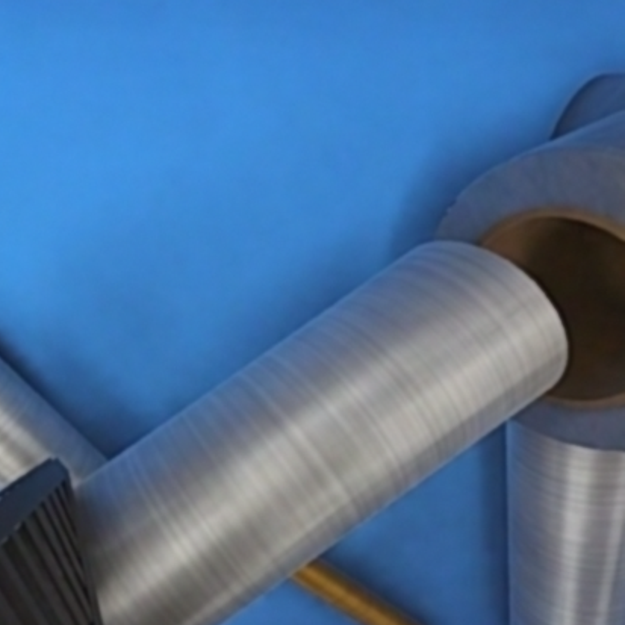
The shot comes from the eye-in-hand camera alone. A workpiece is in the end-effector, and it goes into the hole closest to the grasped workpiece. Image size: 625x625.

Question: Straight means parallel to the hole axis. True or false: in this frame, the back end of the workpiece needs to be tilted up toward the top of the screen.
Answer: True
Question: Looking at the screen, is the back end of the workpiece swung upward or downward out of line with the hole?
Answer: downward
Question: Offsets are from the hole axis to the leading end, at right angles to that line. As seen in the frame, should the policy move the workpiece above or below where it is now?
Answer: Below
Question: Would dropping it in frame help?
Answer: Yes
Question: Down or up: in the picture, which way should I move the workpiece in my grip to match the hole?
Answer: down
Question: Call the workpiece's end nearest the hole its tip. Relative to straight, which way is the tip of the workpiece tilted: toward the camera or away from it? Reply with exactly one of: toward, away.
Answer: toward
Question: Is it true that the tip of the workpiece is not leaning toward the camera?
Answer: No
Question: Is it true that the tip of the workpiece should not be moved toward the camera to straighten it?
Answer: Yes
